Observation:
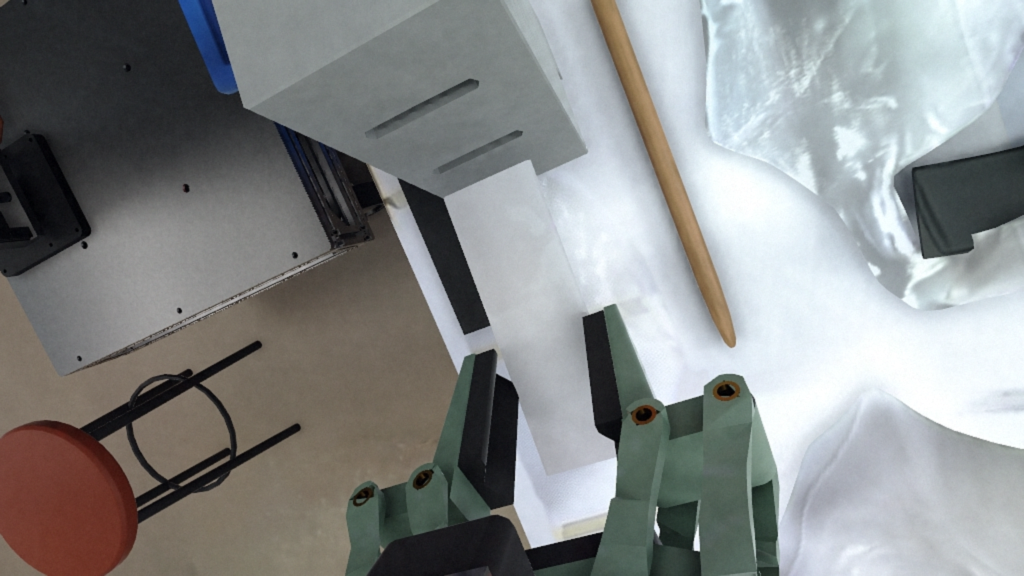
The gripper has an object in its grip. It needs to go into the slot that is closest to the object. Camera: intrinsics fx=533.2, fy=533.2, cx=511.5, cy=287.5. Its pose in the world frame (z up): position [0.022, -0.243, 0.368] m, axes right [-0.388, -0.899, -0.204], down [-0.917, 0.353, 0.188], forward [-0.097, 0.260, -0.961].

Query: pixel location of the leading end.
[485, 179]
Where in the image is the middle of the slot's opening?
[476, 152]
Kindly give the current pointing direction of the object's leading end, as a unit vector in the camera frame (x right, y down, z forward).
[-0.35, -0.94, 0.04]
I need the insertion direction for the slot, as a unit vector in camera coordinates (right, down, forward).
[-0.33, -0.94, 0.13]
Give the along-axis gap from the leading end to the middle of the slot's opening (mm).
11.1
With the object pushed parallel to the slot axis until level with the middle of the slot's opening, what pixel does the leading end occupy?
[476, 152]
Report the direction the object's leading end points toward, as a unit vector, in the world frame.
[0.99, -0.01, -0.14]
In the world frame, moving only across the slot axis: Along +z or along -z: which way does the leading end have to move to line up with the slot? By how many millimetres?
0.8 mm -z
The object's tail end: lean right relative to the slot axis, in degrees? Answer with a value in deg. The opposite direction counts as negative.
0.9
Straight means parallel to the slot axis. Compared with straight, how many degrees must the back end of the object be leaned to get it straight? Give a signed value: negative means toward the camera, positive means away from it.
-5.1°
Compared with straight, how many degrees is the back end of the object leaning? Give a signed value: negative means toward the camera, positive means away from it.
+5.1°
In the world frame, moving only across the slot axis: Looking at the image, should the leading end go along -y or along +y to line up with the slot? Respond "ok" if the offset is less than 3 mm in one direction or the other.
ok
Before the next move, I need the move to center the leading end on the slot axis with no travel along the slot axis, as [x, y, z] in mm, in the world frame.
[-0.2, 0.1, -0.8]
